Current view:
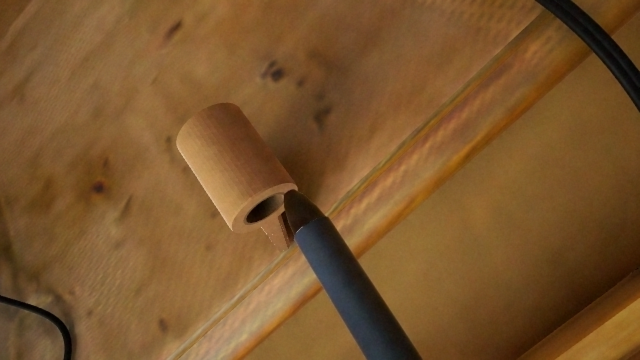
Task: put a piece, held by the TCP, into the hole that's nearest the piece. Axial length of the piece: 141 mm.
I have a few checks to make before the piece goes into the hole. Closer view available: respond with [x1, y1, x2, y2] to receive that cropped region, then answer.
[220, 70, 460, 310]
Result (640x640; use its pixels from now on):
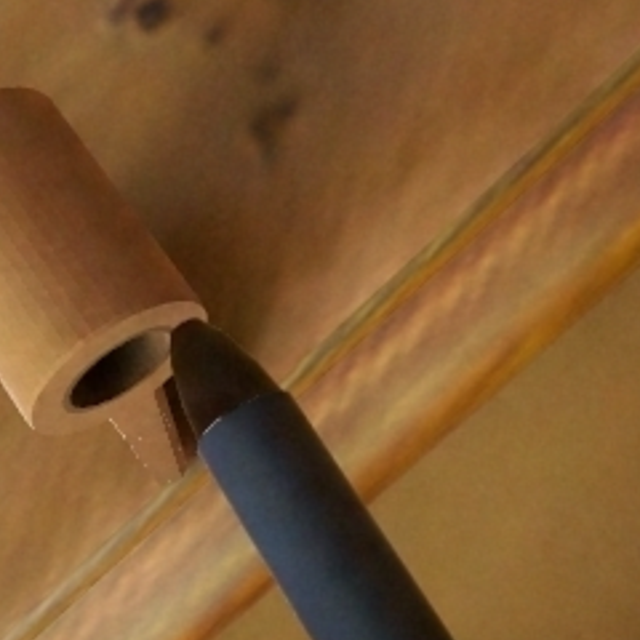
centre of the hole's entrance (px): x=121, y=370
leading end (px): x=183, y=326
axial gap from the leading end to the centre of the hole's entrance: 2.4 mm
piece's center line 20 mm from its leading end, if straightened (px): x=303, y=489
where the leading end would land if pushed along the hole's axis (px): x=170, y=308

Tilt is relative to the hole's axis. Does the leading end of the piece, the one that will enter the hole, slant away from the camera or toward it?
away

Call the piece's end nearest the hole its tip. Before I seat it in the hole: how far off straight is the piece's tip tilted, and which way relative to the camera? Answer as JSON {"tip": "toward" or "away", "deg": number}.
{"tip": "away", "deg": 9}

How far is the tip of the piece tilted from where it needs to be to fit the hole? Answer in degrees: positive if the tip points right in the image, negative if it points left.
+4°

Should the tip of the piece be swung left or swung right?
It should be swung left.

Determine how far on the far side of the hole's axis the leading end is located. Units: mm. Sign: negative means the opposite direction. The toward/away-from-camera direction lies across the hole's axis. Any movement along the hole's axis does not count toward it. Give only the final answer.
-5.7

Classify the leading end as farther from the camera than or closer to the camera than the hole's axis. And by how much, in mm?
5.7 mm closer
